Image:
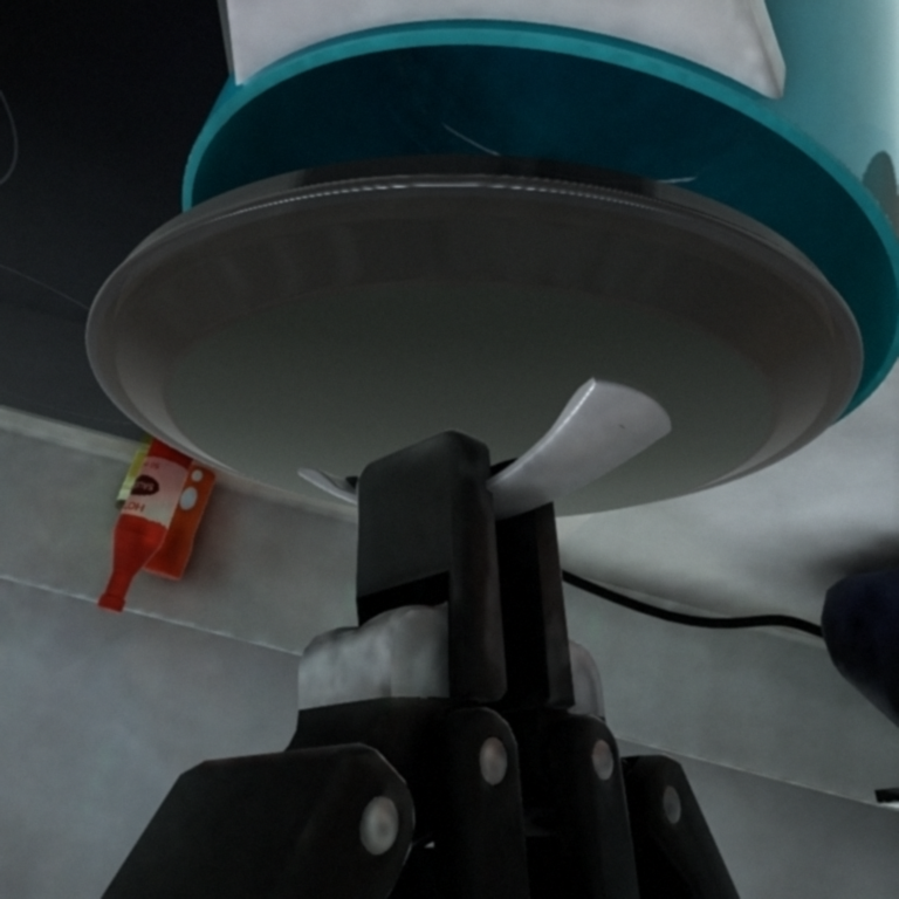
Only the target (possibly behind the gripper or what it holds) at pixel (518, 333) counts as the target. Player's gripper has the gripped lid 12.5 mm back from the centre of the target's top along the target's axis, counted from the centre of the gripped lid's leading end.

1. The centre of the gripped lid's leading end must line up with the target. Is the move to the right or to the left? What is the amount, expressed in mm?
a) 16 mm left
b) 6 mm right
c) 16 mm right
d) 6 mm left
b

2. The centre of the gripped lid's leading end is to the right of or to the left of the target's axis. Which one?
left

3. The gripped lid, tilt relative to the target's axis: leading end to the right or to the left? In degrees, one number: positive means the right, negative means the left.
-11

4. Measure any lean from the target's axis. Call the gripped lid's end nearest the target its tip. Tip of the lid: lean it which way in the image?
Right

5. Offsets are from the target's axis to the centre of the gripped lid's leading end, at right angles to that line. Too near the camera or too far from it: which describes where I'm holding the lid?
Too far from it.

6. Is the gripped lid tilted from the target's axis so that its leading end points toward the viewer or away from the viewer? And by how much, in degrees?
toward, 1°

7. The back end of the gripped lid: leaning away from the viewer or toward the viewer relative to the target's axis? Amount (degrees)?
away, 1°

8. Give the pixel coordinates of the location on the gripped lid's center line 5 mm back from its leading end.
(467, 420)

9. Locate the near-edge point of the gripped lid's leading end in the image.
(516, 155)

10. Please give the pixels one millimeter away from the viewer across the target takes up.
3.1

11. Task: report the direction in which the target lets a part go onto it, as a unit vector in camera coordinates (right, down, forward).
[0.23, -0.90, 0.37]

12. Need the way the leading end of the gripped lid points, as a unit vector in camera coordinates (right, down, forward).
[0.04, -0.93, 0.35]

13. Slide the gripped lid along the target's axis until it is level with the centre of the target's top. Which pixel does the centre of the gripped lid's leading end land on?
(485, 327)
